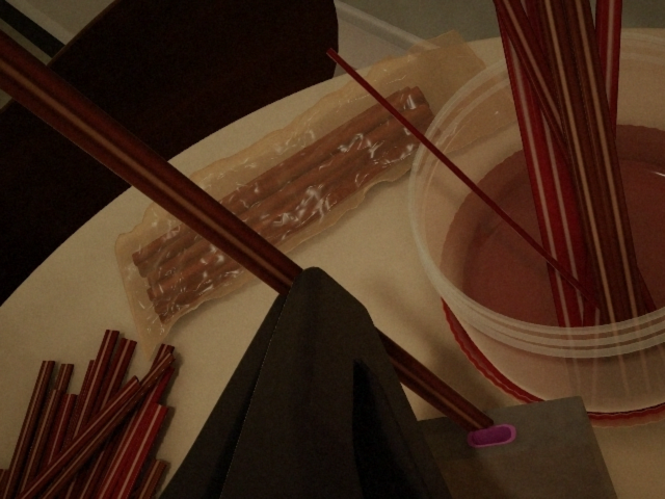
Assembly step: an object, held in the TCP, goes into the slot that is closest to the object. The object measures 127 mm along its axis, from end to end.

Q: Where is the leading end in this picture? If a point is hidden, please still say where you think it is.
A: [479, 425]
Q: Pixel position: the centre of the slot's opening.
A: [491, 435]
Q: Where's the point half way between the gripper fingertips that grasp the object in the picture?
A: [322, 299]
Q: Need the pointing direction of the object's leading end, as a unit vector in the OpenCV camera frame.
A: [0.58, 0.49, 0.65]
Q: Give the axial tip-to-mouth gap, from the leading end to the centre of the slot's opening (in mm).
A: 1.2 mm
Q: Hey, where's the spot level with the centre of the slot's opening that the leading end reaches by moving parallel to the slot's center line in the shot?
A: [481, 428]
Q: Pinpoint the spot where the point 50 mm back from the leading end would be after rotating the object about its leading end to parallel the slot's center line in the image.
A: [388, 250]
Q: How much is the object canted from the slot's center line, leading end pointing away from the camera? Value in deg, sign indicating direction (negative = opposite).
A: 6
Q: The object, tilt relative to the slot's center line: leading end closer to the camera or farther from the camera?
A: Farther
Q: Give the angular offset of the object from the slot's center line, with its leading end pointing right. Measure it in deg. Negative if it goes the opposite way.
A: 14
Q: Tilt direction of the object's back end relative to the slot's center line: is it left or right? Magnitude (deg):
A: Left, 14°
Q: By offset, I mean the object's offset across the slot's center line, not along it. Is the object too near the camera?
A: No
